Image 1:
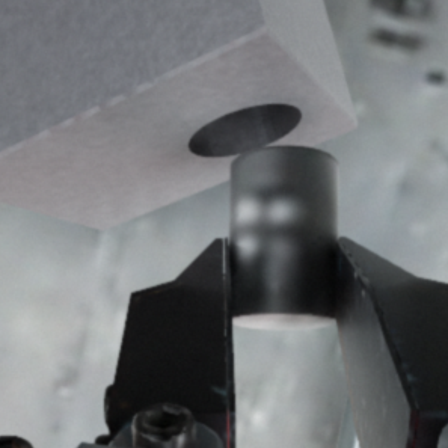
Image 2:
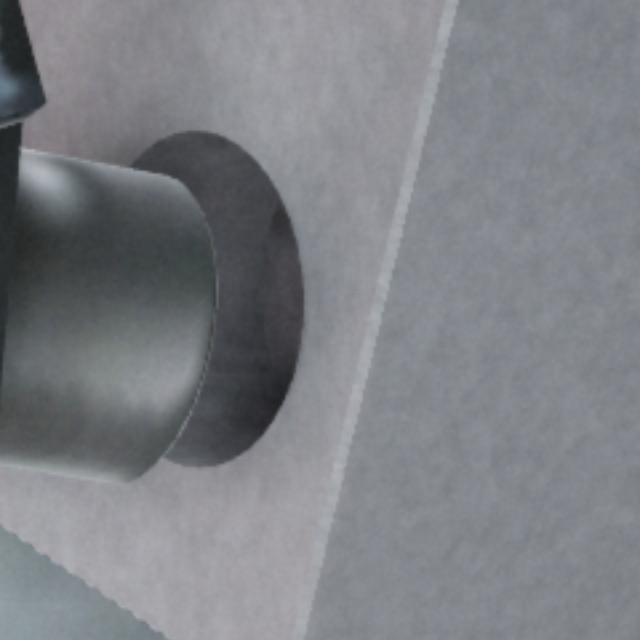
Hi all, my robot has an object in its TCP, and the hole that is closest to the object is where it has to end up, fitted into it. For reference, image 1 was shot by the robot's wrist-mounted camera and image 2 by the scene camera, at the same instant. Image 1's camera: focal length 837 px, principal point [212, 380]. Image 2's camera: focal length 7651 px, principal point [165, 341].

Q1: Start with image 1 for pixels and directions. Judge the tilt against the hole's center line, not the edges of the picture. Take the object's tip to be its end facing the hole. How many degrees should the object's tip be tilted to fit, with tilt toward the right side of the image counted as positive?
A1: -15.5°

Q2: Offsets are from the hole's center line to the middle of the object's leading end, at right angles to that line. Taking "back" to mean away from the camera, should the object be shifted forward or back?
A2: back

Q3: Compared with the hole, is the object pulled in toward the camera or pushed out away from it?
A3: Pulled in

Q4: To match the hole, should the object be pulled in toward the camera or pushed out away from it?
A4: Pushed out

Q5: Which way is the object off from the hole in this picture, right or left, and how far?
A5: Right, 4.7 mm

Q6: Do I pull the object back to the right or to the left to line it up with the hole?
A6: left
